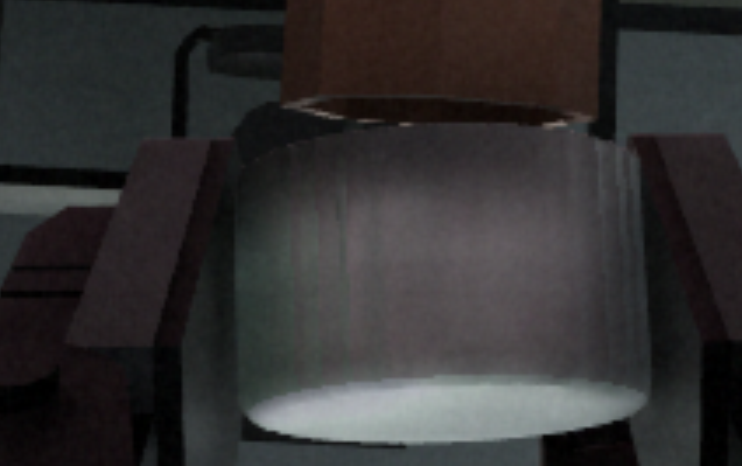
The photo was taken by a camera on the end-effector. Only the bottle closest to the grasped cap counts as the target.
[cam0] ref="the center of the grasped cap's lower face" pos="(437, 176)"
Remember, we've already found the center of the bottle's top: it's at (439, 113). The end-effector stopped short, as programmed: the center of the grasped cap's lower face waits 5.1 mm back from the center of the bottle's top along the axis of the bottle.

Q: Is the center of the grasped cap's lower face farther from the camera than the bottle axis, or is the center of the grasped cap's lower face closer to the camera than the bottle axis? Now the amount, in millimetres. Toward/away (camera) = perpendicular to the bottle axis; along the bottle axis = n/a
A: Hard to tell from this view: probably between 10.0 mm closer and 2.0 mm farther. I'd look again from closer, or from another side.
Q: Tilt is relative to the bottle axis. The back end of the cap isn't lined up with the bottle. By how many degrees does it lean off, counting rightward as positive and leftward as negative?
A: +5°
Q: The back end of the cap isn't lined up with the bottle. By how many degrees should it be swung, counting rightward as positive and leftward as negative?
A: -5°
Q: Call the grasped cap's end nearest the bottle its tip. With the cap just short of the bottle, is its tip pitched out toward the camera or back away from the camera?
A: Back away from the camera
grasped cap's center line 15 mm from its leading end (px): (446, 395)
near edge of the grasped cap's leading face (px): (437, 121)
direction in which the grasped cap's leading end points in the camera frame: [-0.03, -0.91, 0.42]
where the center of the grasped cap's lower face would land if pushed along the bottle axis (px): (441, 103)
